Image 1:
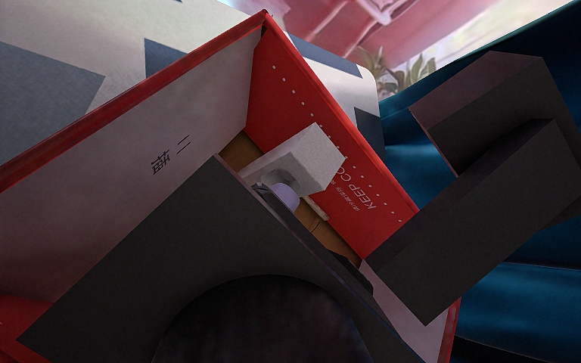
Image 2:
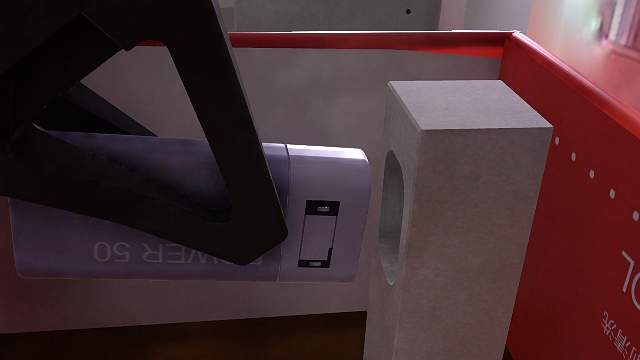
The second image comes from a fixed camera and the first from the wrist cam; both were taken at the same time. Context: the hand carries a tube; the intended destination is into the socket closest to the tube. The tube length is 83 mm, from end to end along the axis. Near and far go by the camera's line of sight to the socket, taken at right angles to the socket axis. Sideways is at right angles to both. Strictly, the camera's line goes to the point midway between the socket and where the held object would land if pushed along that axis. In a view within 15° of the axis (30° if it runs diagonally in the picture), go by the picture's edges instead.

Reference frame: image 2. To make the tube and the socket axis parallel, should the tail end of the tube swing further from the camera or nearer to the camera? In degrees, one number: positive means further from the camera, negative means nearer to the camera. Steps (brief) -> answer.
If it were straight, the tube would be seen about 79° from end-on
It's seen about 76° from end-on
Its tail end leans 79 - 76 = 3° nearer to the camera, so its leading end points further from the camera
Answer: 3
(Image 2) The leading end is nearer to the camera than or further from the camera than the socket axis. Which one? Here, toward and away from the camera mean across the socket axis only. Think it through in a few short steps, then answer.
Image 2: leading end at (356, 216), socket at (390, 218)
Image 1: leading end at (278, 197), socket at (279, 183)
Let g be the gap along the axis, d the offset away from image 2's camera, and s the offset downward in image 2
s ≈ -0.8 mm
In image 2 it looks 8.9 mm out along the axis: 0.97 g + 0.23 d = 8.9
In image 1 it looks 5.7 mm across the axis (right is positive): -0.96 d + 0.28 s = 5.7
Solving: g = 10.6 mm, d = -6.2 mm
Answer: nearer
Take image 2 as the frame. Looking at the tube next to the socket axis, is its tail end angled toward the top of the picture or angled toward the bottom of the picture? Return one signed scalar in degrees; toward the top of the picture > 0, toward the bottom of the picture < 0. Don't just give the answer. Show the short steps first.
Leading end at (356, 216)
50 mm back along its center line: (162, 209)
If it were straight, that would be at (163, 223)
The difference has a component of 13.9 px toward the top of the picture
At about 3.96 px/mm, that's 13.9 / 3.96 = 3.5 mm
Its tail end leans asin(3.5 / 50) = 4° that way, so its leading end points toward the bottom of the picture
Answer: 4
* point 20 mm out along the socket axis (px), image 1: (263, 203)
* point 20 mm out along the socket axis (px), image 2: (318, 221)
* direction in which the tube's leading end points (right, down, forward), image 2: [0.98, 0.05, 0.19]
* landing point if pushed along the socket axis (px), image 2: (395, 215)
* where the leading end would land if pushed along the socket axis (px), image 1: (286, 187)
